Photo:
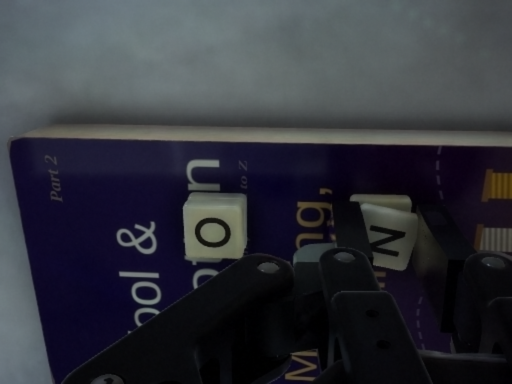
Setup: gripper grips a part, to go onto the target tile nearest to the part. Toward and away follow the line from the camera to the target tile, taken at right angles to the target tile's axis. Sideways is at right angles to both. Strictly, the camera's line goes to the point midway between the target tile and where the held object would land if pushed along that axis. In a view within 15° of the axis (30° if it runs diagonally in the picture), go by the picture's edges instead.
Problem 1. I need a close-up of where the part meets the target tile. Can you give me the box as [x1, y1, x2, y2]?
[330, 180, 450, 300]
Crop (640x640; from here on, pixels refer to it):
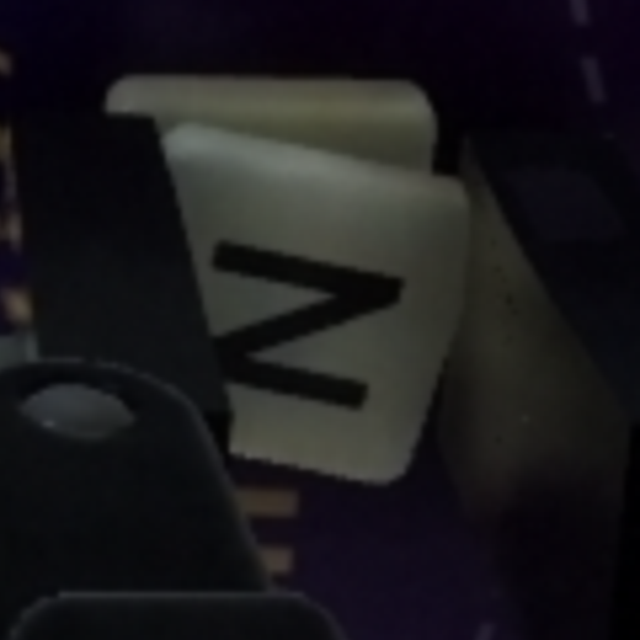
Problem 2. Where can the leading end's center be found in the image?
(281,290)
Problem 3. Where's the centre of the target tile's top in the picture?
(264,250)
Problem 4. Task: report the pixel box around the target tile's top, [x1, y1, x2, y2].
[94, 99, 444, 395]
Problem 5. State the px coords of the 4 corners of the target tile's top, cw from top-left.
(111,99), (444,105), (412,395), (94,388)
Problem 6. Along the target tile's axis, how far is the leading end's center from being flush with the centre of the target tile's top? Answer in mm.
1.0 mm
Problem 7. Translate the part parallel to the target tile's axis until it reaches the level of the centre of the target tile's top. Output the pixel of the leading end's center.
(278,283)
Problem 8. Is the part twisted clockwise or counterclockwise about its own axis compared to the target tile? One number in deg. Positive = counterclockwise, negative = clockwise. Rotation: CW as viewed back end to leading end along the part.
-11
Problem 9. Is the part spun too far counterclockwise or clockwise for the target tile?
Clockwise
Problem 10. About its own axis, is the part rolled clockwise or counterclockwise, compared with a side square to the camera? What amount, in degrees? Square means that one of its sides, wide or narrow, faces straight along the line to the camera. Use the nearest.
Clockwise, 30 degrees
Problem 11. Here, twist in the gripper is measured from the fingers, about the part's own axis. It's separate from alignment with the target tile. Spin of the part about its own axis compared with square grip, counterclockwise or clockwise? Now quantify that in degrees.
Clockwise, 11 degrees
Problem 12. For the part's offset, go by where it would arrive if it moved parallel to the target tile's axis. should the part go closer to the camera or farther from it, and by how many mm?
closer to the camera, 2.4 mm
